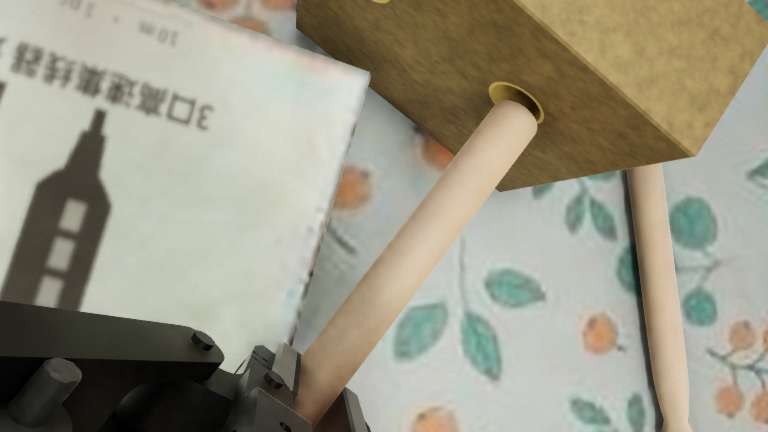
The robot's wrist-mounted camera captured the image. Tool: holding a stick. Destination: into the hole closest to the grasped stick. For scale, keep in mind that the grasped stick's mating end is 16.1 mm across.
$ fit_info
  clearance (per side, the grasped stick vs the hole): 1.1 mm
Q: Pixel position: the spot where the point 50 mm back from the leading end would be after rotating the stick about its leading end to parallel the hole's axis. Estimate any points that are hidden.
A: [434, 233]
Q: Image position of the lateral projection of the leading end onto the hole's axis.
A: [512, 108]
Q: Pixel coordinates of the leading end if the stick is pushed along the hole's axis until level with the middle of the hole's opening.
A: [525, 106]
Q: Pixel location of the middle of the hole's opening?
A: [515, 103]
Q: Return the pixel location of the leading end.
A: [522, 110]
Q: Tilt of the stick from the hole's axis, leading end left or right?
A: Right
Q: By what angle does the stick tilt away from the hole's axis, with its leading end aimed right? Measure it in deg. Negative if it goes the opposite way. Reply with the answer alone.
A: 2
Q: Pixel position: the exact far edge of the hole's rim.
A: [508, 114]
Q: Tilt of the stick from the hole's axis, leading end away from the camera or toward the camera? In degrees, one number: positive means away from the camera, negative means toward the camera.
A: -2
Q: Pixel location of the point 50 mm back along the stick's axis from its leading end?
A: [429, 231]
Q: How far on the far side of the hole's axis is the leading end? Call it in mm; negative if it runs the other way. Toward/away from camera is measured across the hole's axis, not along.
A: -2.3
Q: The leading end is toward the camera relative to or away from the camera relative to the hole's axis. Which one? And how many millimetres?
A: Toward, 2.3 mm
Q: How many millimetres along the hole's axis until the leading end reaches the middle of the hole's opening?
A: 1.8 mm
